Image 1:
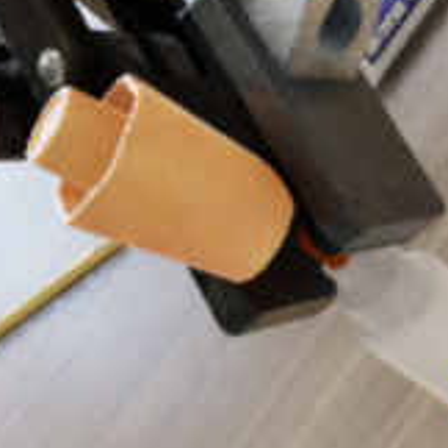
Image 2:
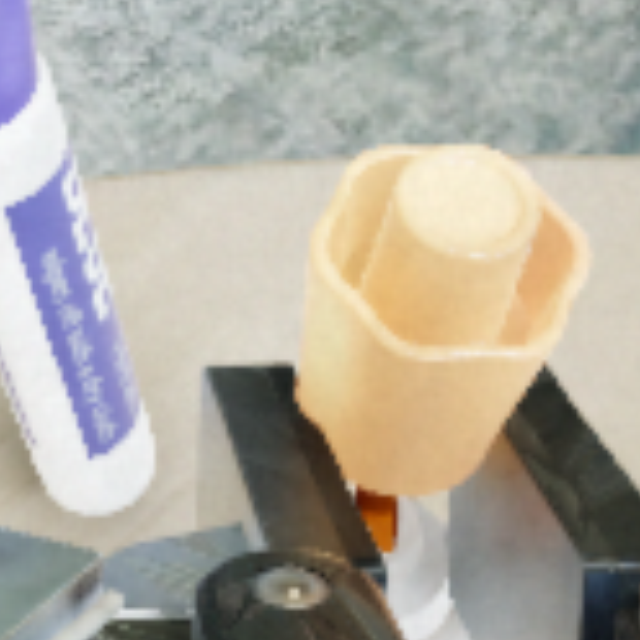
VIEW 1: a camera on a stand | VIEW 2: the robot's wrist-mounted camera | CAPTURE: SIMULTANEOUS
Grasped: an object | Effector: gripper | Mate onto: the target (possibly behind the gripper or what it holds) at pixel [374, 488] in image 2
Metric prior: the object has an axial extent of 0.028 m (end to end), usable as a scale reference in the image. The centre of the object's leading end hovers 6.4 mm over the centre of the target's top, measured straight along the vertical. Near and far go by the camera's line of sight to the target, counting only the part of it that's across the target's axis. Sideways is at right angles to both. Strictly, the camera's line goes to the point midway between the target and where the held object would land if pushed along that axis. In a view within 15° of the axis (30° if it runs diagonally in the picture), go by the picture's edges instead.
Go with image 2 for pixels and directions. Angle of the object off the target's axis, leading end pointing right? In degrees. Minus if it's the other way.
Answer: -12

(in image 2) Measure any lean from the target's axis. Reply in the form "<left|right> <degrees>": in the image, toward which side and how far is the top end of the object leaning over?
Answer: right 12

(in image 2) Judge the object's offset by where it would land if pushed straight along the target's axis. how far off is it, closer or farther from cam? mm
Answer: farther, 4 mm

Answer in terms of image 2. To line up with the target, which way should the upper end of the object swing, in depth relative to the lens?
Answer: Toward the lens

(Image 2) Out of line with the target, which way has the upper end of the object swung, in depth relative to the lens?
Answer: Away from the lens
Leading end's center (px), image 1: (260, 228)
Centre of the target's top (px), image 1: (307, 227)
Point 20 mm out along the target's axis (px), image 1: (196, 140)
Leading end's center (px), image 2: (393, 410)
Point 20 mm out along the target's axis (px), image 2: (363, 367)
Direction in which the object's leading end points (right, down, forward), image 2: [-0.04, 0.60, 0.80]
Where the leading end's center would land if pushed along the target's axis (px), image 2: (396, 447)
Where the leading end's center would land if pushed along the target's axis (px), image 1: (294, 253)
